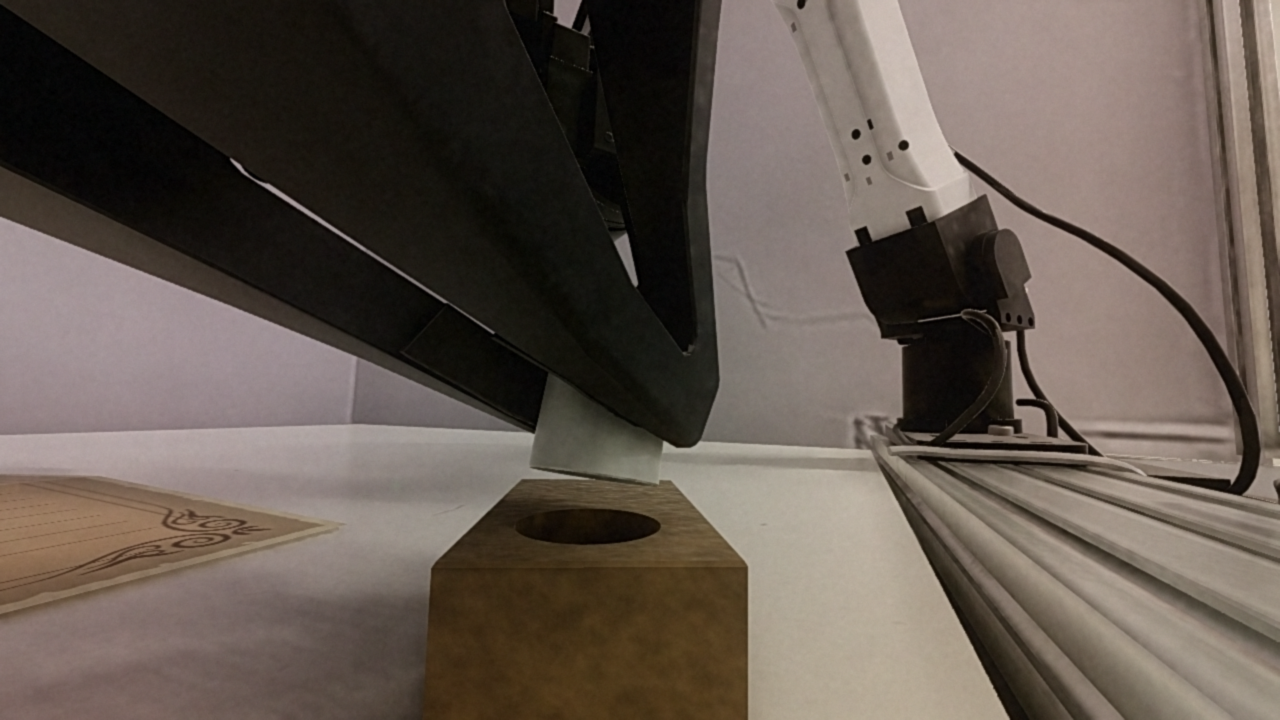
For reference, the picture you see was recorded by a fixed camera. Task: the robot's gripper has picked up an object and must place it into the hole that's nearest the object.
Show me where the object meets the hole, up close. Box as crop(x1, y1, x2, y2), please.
crop(470, 280, 790, 600)
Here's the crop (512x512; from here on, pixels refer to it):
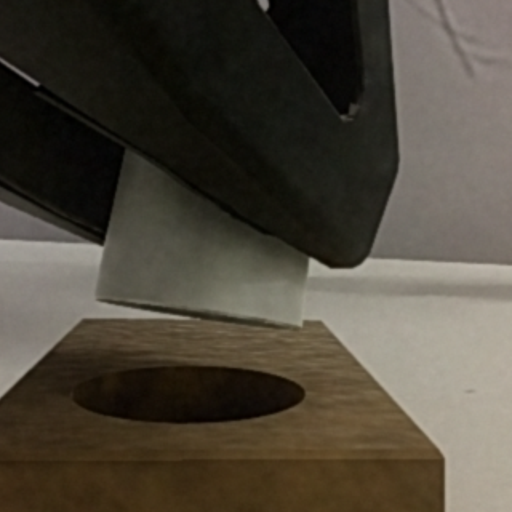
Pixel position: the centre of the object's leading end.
[197, 315]
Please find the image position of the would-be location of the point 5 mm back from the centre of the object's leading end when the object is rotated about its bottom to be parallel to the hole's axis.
[199, 261]
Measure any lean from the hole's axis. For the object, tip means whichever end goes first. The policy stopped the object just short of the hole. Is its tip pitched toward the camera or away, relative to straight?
Its tip is pitched toward the camera.
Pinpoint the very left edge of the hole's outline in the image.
[72, 390]
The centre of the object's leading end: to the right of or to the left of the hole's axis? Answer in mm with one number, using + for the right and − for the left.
+0.5
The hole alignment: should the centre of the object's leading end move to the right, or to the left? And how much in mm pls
Left, 0.5 mm
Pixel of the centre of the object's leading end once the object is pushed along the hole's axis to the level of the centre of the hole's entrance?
[195, 390]
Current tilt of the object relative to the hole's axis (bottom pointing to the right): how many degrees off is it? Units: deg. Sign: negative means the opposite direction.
-8
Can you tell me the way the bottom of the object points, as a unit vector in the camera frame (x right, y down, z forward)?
[-0.14, 0.95, -0.28]
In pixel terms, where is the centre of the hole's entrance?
[189, 390]
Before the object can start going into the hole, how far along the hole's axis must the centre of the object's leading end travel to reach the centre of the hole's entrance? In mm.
6.9 mm
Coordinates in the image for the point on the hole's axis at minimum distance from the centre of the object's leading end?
[192, 315]
